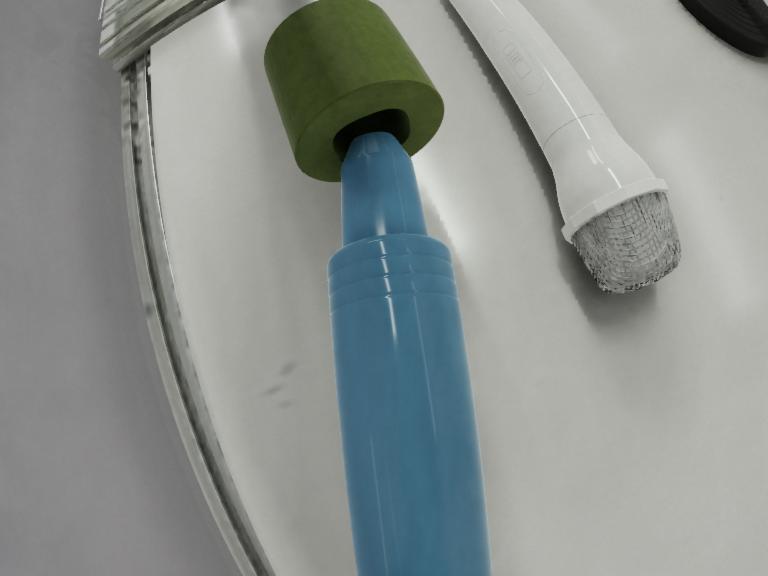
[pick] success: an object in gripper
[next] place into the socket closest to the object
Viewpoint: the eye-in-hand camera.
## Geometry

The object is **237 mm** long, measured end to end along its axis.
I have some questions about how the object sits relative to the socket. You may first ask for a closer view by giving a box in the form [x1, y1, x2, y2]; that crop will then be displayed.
[240, 40, 620, 420]
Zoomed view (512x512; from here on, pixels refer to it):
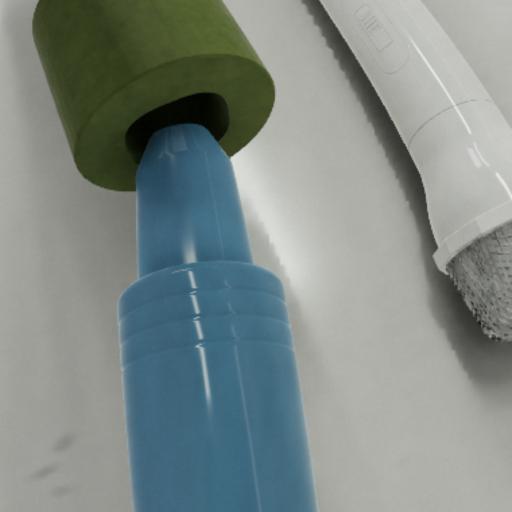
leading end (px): (182, 146)
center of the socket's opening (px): (178, 132)
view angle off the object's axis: 53.6°
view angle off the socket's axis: 57.6°
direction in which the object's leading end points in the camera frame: [-0.11, -0.96, 0.28]
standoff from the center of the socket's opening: 2.1 mm
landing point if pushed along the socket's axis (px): (178, 138)

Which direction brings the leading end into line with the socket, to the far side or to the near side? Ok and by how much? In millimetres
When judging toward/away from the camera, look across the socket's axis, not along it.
near side, 2.5 mm

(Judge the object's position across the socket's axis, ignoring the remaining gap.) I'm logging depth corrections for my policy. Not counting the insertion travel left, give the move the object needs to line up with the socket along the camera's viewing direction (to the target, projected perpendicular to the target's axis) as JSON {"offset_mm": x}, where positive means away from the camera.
{"offset_mm": -2.5}

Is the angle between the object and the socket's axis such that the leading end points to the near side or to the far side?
far side

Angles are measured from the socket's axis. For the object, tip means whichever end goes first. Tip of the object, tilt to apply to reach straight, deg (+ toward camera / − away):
6.9°

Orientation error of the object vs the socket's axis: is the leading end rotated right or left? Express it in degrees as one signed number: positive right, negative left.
14.1

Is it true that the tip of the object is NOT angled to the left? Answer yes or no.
yes
